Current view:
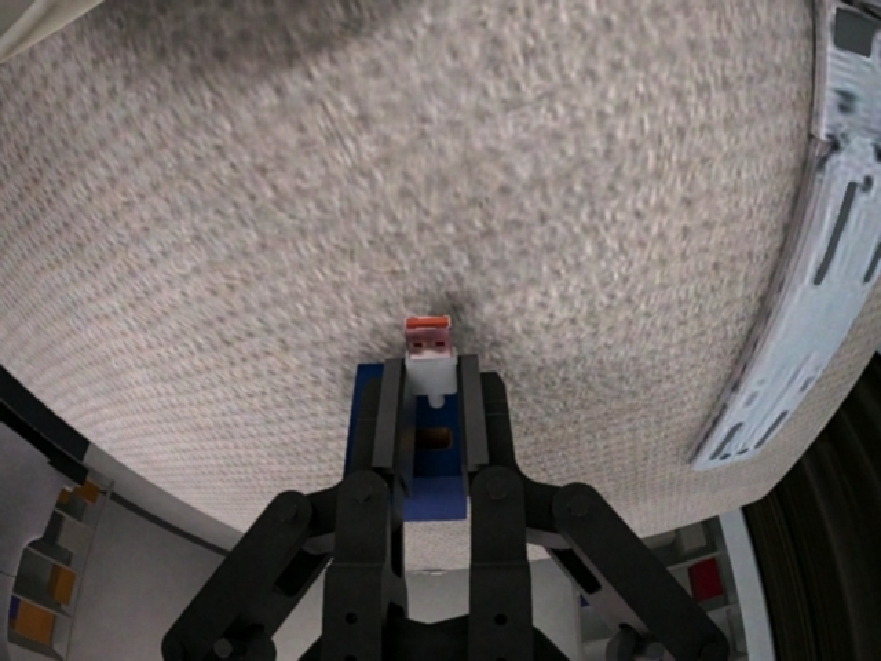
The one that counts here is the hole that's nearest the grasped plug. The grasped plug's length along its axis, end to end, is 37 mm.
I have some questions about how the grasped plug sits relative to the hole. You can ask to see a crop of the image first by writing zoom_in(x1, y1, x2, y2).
zoom_in(320, 330, 500, 510)
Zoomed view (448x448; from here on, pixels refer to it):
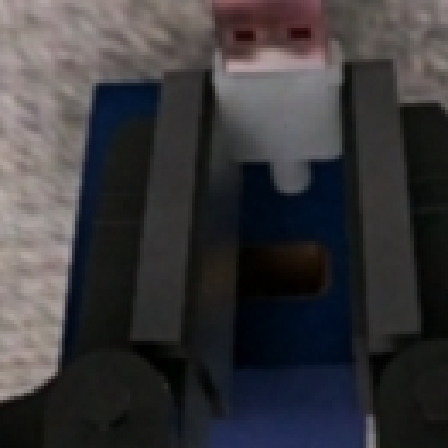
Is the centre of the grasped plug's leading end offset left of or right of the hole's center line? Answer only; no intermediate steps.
right
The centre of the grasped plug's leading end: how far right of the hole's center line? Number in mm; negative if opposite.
5.1
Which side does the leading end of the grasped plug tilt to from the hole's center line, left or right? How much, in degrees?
1° right
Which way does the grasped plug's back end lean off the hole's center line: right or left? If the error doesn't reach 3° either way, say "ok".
ok
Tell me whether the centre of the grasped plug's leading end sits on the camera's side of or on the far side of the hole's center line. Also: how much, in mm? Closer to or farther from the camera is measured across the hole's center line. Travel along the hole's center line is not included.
9.6 mm to the far side
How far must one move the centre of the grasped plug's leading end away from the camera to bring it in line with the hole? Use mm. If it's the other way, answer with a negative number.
-9.6
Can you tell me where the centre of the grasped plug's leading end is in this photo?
(291, 179)
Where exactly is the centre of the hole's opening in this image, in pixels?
(265, 271)
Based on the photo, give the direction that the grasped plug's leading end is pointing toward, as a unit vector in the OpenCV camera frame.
[0.06, 0.70, 0.71]
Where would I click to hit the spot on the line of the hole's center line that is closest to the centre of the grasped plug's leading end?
(261, 246)
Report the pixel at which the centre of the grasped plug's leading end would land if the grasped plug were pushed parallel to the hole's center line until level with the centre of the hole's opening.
(294, 206)
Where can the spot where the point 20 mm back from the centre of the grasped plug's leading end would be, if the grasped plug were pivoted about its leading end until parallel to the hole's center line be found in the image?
(282, 83)
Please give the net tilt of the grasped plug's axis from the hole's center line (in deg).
1
